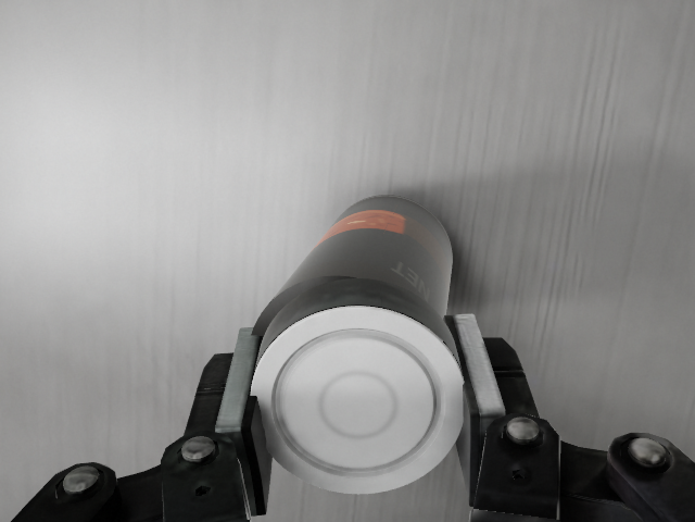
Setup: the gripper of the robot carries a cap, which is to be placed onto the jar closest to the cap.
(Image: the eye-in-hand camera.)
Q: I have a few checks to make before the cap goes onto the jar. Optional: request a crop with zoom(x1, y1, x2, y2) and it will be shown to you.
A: zoom(90, 92, 520, 522)
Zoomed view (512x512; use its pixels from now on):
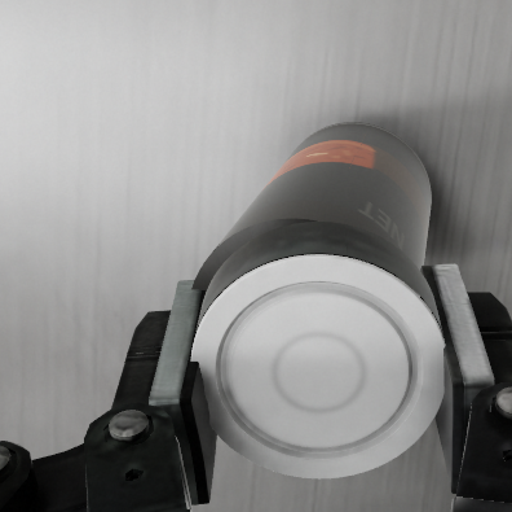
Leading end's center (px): (319, 331)
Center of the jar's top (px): (298, 329)
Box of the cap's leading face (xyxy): [200, 221, 438, 431]
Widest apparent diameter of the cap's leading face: 239 px
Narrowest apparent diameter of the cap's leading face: 209 px
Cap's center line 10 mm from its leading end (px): (318, 363)
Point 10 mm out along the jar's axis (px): (288, 354)
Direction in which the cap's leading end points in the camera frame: [0.01, -0.38, 0.93]
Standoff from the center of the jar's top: 3.8 mm
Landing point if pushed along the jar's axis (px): (322, 323)
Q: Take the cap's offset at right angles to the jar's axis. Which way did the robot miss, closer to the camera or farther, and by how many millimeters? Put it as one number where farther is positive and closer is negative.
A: -2.9 mm
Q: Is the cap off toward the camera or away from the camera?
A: toward the camera
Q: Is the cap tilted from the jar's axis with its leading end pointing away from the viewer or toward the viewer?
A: Toward
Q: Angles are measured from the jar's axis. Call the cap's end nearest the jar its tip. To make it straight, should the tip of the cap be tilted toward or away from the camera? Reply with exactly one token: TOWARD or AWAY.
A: AWAY
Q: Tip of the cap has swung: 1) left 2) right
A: 1
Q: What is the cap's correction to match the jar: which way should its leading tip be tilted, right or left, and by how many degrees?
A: Right, 10 degrees
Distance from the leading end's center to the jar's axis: 4.5 mm
